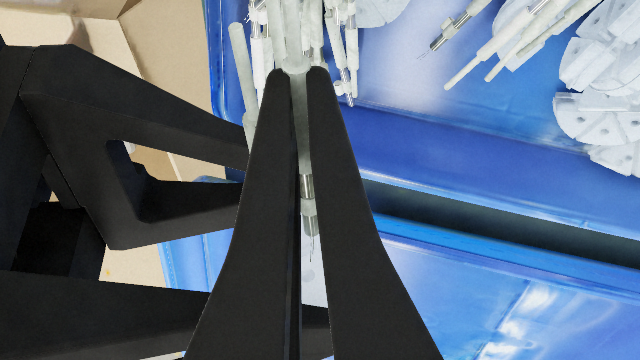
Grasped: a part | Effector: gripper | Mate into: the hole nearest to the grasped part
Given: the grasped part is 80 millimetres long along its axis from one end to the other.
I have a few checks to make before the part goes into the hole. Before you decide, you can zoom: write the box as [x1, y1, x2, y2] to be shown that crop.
[220, 170, 360, 310]
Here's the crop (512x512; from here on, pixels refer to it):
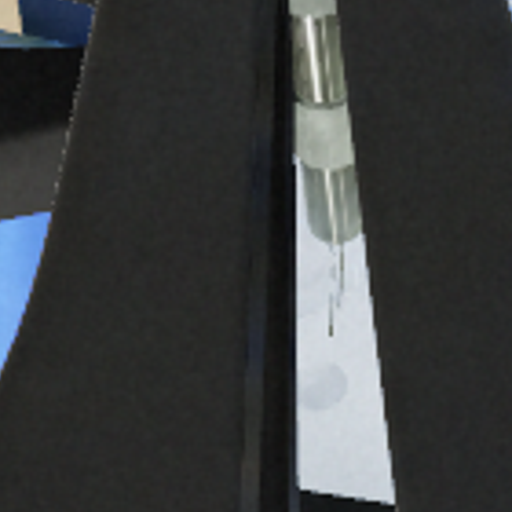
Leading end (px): x=335, y=321
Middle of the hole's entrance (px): x=318, y=387
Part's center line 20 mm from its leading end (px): x=316, y=136
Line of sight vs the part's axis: 31 degrees
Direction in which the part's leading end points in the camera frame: [0.04, 0.60, 0.80]
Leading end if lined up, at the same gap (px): x=314, y=363
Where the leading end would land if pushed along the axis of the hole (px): x=339, y=345
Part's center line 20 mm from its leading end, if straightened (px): x=308, y=131

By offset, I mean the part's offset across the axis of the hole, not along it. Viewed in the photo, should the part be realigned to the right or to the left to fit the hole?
Left

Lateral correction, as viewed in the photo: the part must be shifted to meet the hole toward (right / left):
Left

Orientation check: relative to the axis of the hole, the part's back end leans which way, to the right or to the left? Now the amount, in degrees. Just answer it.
1 degree right

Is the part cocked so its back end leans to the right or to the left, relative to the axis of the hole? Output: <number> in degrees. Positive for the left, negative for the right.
-1

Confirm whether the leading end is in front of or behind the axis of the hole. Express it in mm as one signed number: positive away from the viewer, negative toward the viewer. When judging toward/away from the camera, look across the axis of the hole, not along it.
2.7

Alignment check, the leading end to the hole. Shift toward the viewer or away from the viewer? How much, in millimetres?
2.7 mm toward
